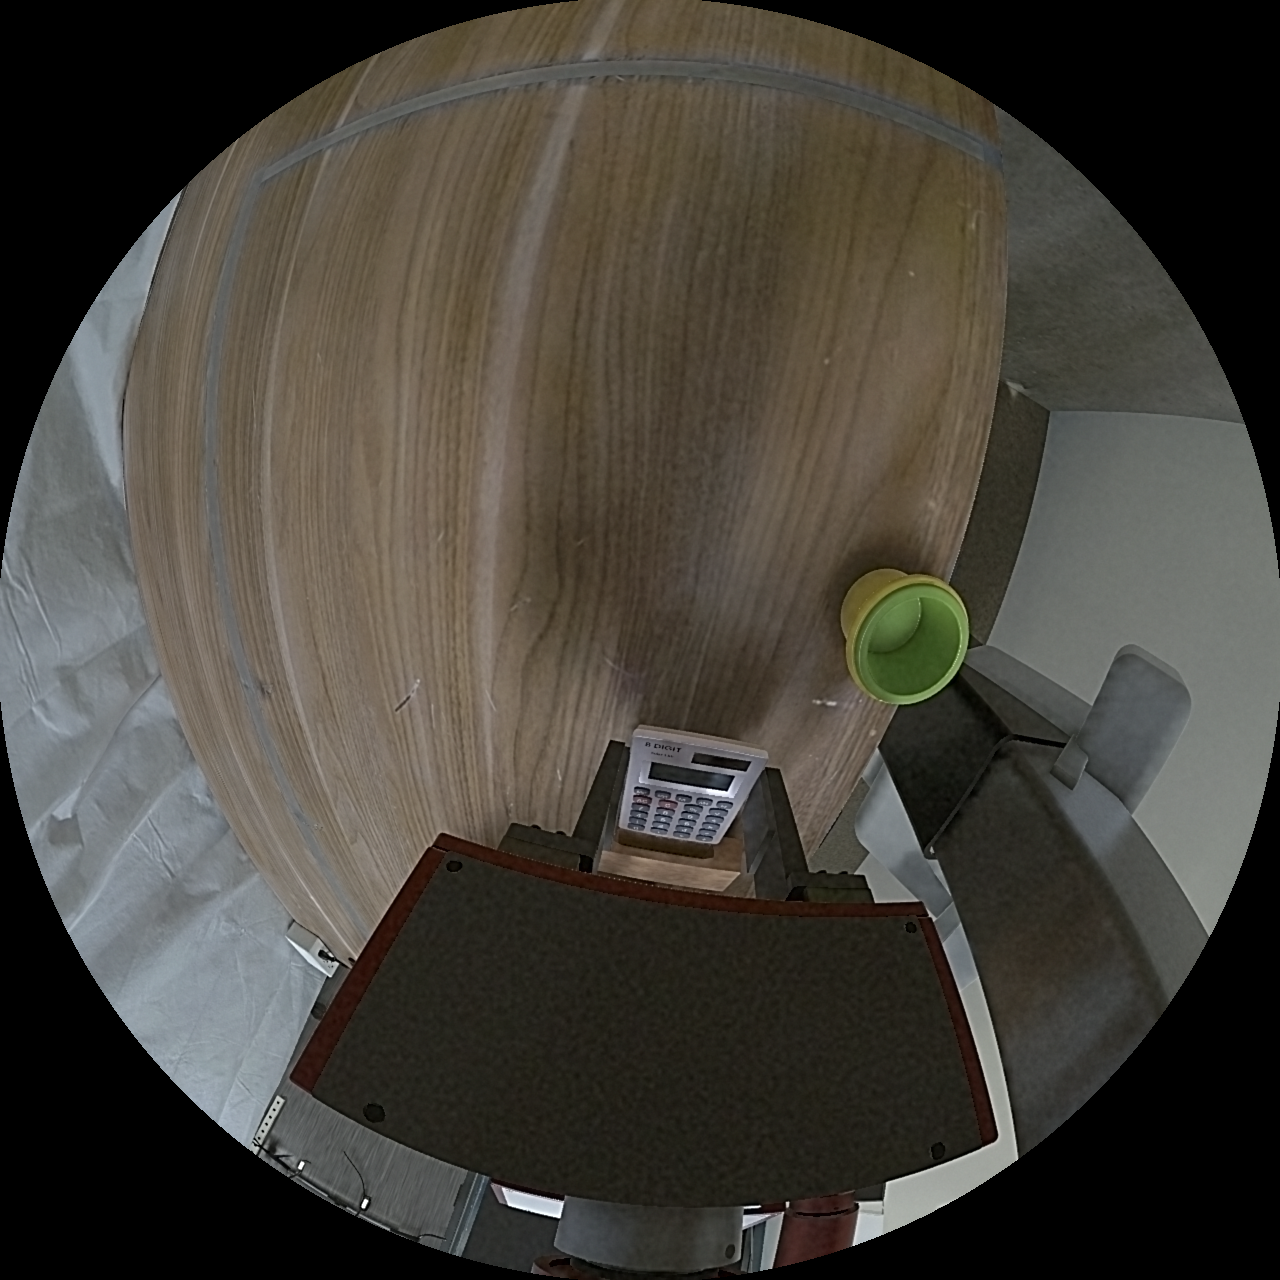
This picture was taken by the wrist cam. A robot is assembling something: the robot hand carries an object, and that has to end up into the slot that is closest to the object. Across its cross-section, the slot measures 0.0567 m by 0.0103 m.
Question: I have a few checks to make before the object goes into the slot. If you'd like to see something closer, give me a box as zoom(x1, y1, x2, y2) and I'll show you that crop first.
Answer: zoom(580, 720, 760, 900)
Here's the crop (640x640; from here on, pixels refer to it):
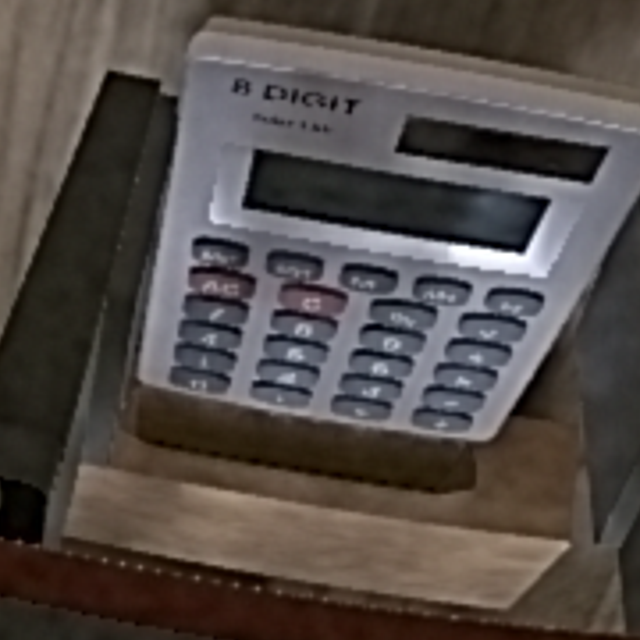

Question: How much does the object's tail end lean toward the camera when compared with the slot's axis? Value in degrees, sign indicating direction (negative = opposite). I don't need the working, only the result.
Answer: -4

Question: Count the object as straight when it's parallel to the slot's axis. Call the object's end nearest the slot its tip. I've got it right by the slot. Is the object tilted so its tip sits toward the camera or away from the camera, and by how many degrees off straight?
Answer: Tip toward the camera, 4°
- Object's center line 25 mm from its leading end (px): [343, 329]
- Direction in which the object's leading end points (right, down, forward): [-0.10, 0.75, 0.65]

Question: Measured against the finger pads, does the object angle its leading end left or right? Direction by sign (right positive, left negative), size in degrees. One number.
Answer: 0

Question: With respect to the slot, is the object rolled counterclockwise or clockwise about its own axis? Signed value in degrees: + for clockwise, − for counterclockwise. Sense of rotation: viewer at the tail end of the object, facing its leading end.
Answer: -1

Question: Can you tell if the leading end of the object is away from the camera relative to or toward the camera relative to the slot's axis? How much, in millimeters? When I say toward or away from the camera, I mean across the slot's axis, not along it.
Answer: 4.2 mm away
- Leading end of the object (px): [315, 401]
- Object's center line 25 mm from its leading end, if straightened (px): [337, 338]

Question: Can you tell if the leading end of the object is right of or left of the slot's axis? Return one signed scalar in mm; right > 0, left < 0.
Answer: 0.1
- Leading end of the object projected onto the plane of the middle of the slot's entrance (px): [308, 419]
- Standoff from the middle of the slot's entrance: 8.2 mm
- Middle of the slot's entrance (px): [299, 442]

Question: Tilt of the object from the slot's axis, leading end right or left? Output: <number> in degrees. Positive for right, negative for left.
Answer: -1
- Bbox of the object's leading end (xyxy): [147, 368, 481, 441]
